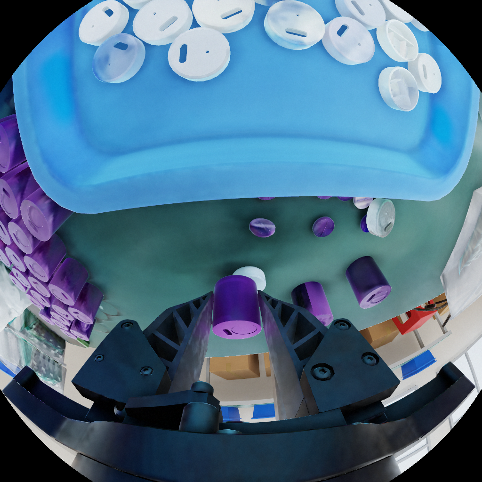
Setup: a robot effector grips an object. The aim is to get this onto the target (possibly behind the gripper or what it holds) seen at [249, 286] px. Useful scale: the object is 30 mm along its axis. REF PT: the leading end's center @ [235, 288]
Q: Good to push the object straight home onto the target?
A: Not yet. Move the object 8.8 mm right and 3.0 mm farther from the camera. Then push it straight on.
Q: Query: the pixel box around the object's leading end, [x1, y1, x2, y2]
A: [214, 274, 256, 299]
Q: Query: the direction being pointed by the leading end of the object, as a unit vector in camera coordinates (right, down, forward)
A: [-0.04, -0.65, 0.76]
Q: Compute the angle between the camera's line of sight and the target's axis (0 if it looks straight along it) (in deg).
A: 52°
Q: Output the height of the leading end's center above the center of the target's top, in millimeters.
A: 3.1 mm
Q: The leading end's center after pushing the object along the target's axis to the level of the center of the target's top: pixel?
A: [235, 284]
